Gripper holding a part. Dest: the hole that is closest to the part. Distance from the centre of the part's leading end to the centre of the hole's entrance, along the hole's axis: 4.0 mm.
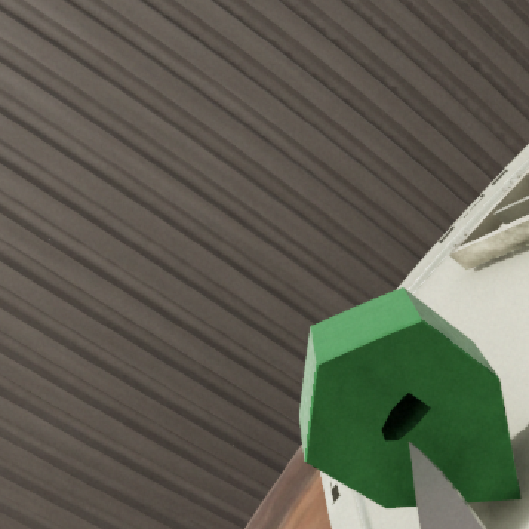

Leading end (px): (410, 442)
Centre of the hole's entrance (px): (402, 420)
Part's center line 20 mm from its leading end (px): (432, 499)
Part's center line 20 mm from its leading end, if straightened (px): (432, 499)
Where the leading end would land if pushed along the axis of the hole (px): (407, 433)
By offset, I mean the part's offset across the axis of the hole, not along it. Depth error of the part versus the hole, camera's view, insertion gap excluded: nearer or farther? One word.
farther
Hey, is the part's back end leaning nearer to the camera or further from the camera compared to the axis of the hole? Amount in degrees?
0 deg
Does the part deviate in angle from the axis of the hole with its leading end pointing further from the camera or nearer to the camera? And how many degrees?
0 deg
